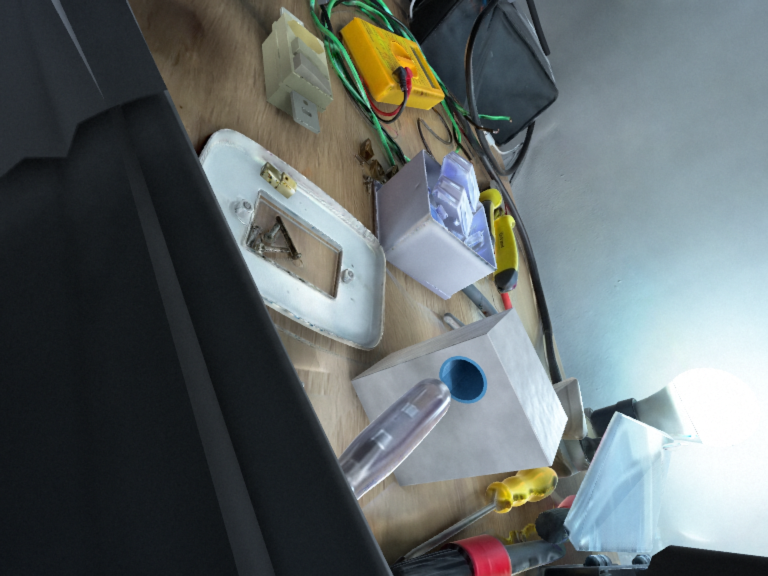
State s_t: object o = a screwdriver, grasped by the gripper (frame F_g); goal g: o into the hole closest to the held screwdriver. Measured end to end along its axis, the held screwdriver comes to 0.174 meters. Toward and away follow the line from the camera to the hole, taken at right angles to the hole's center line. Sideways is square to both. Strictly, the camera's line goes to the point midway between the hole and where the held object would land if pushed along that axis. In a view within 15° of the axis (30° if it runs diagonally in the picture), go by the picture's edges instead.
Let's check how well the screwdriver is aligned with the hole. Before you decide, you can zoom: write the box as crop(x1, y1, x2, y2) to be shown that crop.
crop(310, 310, 490, 490)
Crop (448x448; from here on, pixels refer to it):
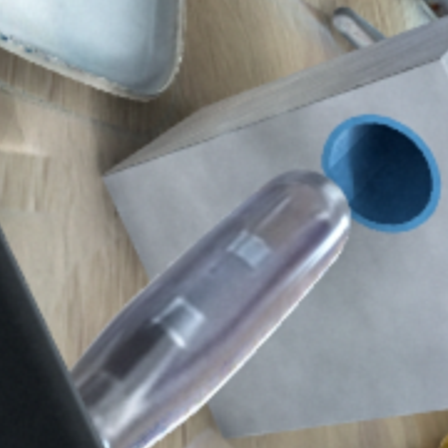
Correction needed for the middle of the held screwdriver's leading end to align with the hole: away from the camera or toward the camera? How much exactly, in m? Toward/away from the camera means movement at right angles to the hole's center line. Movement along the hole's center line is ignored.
toward, 0.0071 m
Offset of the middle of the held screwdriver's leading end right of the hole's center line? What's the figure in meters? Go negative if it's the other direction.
-0.0043
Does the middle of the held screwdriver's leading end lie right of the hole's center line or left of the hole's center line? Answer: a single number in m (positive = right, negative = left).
-0.0043
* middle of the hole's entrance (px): (379, 174)
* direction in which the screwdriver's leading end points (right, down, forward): [0.52, -0.20, 0.83]
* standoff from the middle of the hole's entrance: 0.0110 m
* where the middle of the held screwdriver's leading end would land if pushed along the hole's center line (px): (339, 180)
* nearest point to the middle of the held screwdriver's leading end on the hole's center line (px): (356, 199)
